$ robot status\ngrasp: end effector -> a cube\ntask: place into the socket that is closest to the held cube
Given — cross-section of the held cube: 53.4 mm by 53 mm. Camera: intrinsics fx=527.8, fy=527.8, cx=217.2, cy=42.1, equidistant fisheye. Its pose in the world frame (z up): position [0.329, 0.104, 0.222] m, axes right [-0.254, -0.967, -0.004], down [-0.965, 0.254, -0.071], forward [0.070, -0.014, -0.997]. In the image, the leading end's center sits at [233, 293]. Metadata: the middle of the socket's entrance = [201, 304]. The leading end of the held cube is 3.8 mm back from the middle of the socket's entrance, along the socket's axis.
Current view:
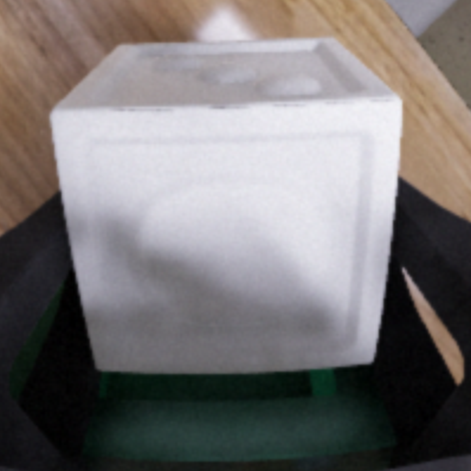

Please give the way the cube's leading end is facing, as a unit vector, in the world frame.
[-0.95, 0.21, -0.25]

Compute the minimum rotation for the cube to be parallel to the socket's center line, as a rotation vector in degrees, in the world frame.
[-2, -8, 0]

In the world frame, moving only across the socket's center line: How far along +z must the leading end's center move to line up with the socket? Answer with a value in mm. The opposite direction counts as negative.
-0.4

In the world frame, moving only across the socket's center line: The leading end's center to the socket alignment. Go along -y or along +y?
+y

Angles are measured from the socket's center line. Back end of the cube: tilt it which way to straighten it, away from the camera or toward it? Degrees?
Toward the camera, 8°

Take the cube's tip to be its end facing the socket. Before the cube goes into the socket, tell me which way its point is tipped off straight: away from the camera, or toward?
Toward

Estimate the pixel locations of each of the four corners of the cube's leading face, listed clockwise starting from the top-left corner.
[136, 235], [329, 229], [375, 365], [94, 372]

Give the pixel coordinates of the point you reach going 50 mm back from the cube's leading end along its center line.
[226, 81]

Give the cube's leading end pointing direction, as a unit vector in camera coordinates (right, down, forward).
[0.04, 0.98, 0.18]

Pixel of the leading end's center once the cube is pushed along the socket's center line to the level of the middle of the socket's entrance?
[234, 304]

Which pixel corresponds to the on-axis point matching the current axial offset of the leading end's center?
[200, 293]

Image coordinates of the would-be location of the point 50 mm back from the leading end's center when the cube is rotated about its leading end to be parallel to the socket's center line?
[226, 94]
